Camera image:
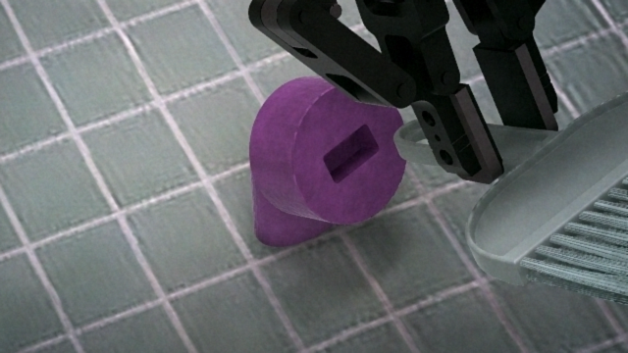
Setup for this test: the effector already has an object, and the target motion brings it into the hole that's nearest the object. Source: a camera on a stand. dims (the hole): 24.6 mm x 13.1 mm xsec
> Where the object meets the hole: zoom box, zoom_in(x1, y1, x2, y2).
zoom_in(280, 40, 560, 320)
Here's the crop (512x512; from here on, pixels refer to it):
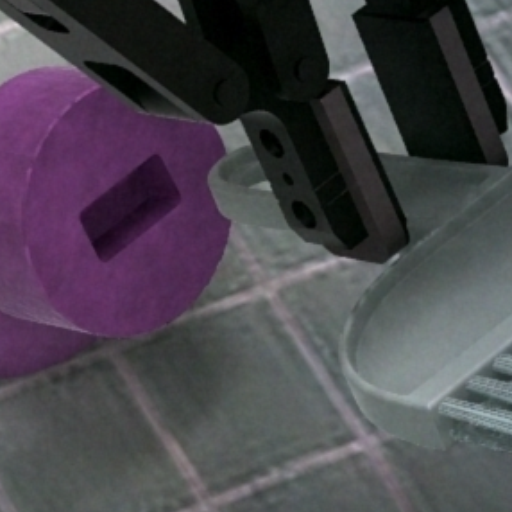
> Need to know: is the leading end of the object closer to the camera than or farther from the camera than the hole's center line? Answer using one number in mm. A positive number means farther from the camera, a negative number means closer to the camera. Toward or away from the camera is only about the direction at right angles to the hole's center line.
-3.1
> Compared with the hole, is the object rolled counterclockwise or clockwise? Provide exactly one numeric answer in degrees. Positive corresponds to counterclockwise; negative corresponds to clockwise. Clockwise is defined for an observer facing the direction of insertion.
-1
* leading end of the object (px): [226, 174]
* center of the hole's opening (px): [130, 207]
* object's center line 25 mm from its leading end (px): [302, 187]
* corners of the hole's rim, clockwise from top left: [76, 214], [158, 149], [183, 201], [102, 266]
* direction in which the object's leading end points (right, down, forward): [-0.58, -0.12, 0.81]
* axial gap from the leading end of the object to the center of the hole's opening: 34.6 mm
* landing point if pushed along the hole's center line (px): [126, 158]
